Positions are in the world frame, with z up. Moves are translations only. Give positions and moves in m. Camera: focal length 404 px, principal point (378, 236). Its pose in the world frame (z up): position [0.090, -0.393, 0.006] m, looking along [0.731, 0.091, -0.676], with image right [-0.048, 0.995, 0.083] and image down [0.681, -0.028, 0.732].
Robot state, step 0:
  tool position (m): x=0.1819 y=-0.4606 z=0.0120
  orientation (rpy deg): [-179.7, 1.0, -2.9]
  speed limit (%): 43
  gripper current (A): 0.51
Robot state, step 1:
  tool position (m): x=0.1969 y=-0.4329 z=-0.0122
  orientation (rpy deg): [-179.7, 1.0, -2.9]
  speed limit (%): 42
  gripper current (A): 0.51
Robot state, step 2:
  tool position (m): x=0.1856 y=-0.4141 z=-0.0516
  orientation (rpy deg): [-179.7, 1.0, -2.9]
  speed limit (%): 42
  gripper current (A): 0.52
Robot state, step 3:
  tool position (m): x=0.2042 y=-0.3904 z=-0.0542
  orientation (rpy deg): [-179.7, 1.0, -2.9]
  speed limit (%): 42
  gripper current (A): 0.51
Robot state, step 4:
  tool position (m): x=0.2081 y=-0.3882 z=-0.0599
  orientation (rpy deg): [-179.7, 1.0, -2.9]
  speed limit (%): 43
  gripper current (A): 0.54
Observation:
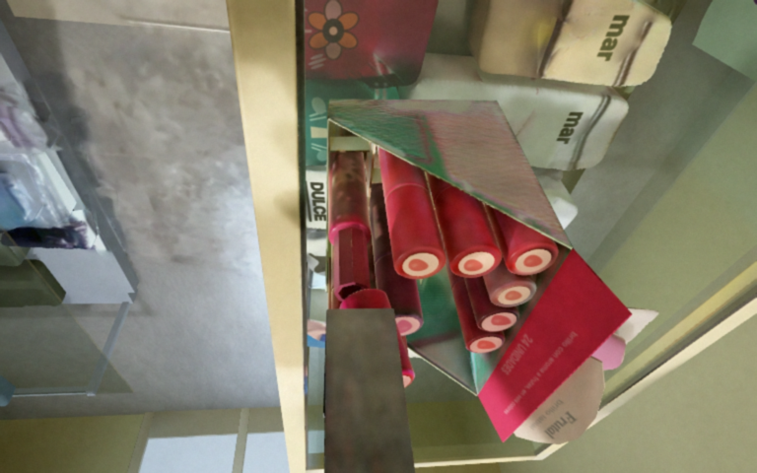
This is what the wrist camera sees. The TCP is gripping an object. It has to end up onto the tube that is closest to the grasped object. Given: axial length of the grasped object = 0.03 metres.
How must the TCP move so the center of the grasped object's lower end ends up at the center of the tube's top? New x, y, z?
x=0.2089 y=-0.3918 z=-0.0645
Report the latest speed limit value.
43%
